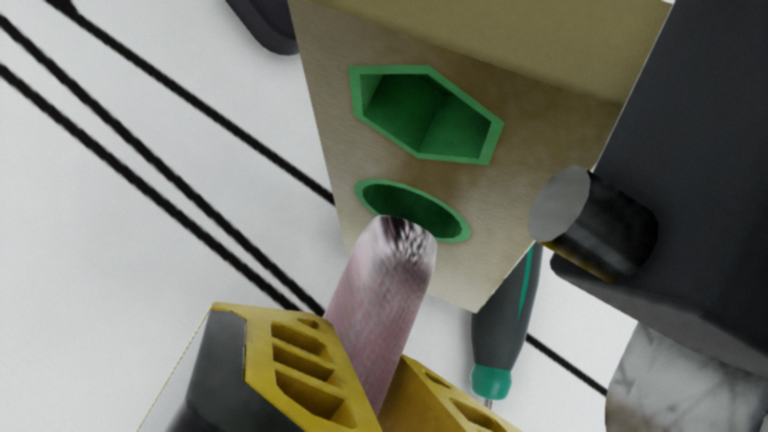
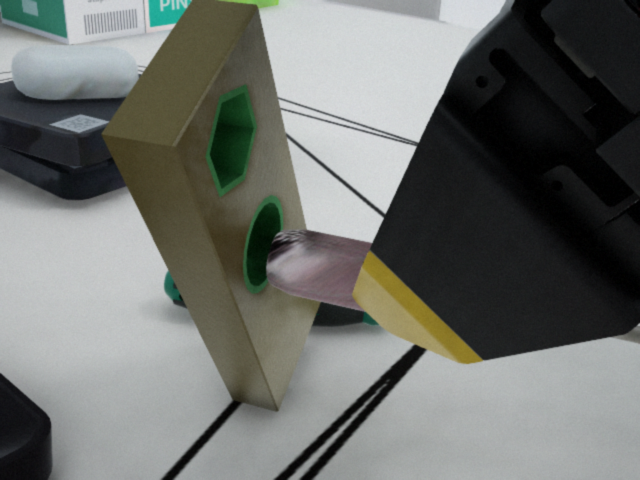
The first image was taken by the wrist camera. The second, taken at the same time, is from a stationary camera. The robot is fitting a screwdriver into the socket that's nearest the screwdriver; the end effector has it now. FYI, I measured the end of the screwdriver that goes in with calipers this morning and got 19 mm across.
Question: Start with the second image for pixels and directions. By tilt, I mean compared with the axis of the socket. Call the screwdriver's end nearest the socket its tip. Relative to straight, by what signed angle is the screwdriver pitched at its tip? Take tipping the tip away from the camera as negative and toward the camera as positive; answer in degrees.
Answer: +2°
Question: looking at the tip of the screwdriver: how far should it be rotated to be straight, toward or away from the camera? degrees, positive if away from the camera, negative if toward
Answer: +2°
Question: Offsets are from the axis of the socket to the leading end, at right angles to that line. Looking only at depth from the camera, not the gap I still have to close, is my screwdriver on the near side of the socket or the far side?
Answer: It's on the far side.
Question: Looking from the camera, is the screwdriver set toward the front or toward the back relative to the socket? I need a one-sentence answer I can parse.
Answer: It is set toward the back.
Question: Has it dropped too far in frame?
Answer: Yes
